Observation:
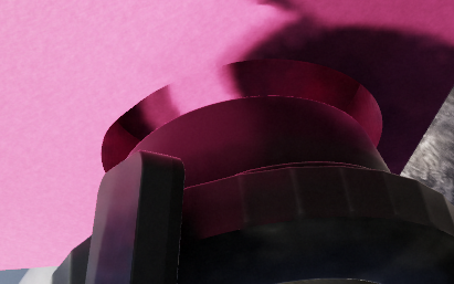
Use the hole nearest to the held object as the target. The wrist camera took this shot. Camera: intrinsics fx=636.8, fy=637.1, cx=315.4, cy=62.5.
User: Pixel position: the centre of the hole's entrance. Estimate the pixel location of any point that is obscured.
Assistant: (247, 151)
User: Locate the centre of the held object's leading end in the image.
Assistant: (249, 178)
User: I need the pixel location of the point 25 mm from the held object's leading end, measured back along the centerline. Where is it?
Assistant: (263, 270)
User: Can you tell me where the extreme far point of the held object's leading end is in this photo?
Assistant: (258, 239)
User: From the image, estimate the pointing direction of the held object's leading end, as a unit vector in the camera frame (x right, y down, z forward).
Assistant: [-0.20, -0.71, 0.67]
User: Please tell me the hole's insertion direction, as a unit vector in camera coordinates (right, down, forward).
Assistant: [-0.18, -0.75, 0.64]
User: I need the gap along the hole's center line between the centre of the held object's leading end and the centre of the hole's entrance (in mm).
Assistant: 10 mm
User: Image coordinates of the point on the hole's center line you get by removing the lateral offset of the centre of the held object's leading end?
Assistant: (251, 184)
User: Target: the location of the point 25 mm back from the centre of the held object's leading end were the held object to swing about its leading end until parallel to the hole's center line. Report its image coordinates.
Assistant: (262, 272)
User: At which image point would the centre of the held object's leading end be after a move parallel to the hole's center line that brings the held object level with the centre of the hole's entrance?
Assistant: (245, 144)
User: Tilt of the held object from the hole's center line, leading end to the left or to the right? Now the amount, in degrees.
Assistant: left, 1.0 degrees
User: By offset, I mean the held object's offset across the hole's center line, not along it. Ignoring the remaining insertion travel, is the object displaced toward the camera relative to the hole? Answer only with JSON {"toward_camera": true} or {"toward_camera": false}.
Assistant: {"toward_camera": true}
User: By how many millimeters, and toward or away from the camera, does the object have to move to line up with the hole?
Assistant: 3 mm away from the camera.
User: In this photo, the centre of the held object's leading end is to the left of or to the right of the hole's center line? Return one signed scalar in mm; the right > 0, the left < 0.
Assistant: 0
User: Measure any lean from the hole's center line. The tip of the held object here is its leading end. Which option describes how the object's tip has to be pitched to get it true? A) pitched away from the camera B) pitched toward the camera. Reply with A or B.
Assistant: B
